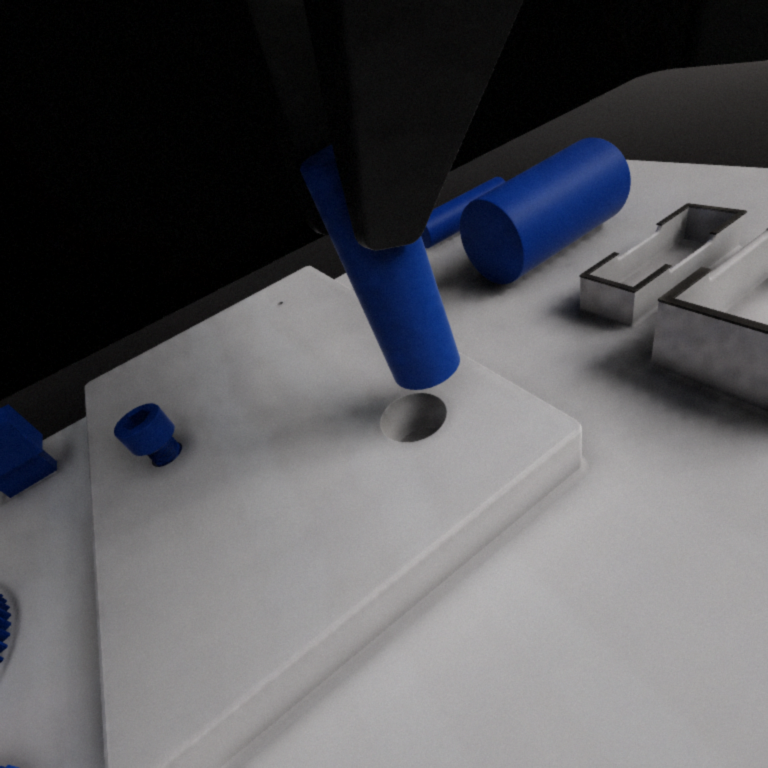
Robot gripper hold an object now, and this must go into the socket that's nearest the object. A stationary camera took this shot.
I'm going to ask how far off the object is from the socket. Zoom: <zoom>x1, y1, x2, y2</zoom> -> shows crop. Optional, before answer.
<zoom>260, 210, 600, 550</zoom>
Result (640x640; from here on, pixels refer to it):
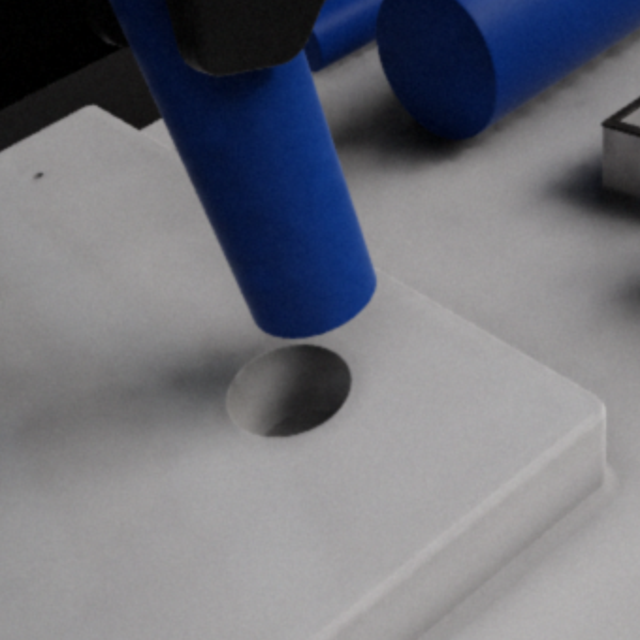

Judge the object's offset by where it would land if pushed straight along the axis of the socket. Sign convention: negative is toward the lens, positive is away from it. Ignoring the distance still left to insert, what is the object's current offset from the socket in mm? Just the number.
1

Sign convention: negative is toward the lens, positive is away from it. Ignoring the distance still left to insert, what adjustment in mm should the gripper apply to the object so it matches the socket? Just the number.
-1

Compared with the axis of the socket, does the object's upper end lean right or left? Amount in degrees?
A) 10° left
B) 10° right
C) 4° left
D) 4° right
C

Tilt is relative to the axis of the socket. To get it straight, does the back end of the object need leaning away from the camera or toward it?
Toward the camera

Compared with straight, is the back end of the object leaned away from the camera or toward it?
Away from the camera
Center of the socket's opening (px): [287, 387]
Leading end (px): [314, 296]
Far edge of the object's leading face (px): [302, 263]
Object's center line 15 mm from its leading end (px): [275, 198]
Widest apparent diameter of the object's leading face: 130 px
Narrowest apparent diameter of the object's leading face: 76 px
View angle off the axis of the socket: 47°
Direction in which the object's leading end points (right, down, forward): [0.35, 0.73, 0.59]
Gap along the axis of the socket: 12 mm
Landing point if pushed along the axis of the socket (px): [334, 367]
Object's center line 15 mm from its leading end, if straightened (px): [285, 197]
